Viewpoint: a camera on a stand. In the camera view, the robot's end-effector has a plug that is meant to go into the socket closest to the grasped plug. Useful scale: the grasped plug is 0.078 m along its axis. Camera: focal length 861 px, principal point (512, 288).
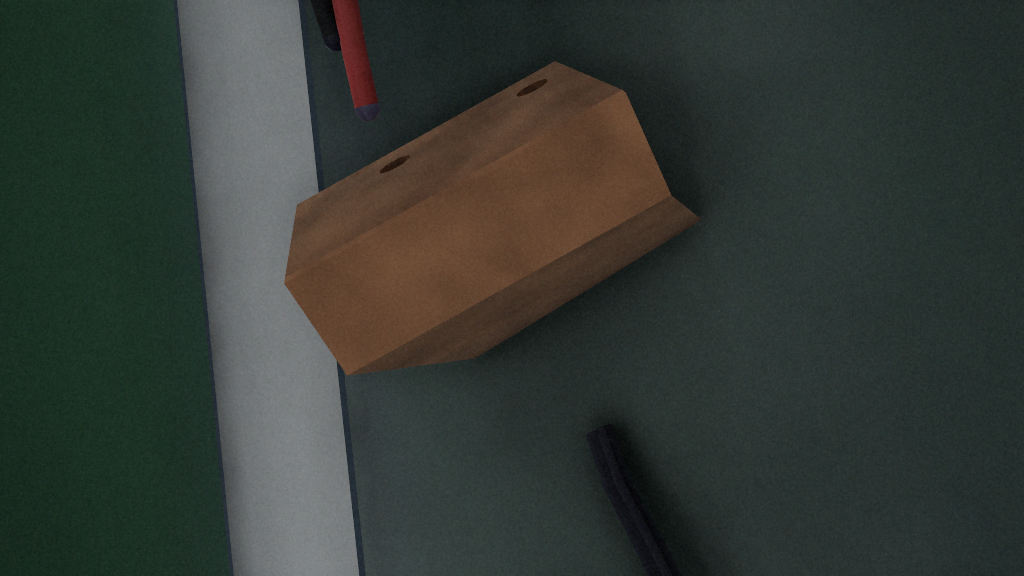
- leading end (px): (370, 121)
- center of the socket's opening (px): (394, 164)
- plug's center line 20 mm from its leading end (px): (344, 22)
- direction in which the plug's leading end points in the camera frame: [0.25, 0.96, 0.15]
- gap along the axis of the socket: 10.2 mm
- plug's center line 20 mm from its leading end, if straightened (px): (318, 31)
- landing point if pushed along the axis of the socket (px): (395, 163)
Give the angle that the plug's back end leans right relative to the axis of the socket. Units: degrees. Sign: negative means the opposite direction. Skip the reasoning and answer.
15
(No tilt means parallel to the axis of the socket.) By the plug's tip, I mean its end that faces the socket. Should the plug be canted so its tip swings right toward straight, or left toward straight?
Right
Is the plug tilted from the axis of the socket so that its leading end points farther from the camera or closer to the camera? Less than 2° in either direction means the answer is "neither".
closer
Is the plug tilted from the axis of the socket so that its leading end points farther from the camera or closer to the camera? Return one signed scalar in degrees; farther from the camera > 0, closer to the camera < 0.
-13
